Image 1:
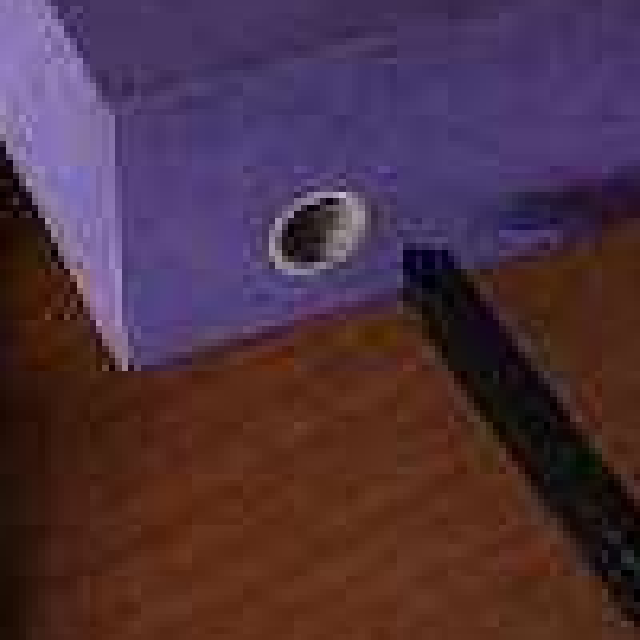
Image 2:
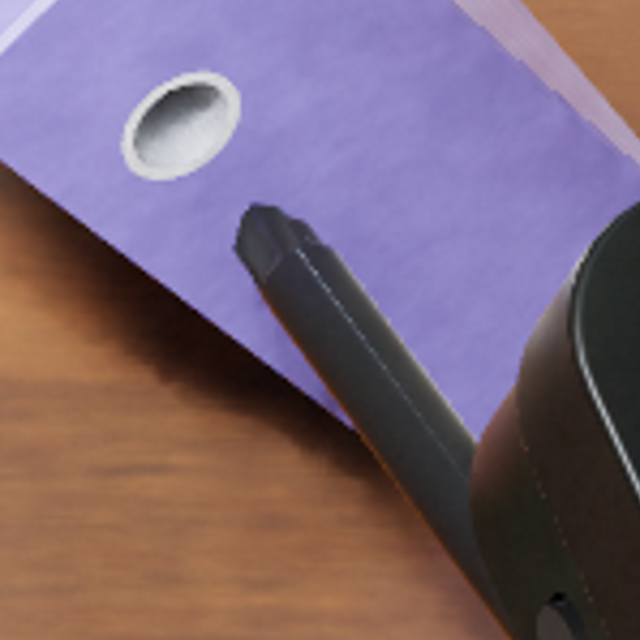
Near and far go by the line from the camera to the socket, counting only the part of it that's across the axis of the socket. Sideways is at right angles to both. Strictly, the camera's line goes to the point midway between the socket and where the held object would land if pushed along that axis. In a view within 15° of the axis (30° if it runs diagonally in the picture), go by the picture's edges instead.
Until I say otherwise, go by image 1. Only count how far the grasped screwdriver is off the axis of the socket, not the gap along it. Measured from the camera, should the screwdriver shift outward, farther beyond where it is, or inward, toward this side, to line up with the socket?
Inward
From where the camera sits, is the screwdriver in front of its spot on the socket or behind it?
behind
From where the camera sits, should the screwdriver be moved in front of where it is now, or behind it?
in front
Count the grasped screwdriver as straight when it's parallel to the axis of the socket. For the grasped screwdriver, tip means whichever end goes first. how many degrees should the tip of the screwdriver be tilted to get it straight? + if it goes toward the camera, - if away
-2°
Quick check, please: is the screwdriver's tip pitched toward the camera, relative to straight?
Yes
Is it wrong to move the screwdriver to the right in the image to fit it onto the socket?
Yes
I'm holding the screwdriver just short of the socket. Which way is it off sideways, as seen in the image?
Right.
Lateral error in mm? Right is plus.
4 mm
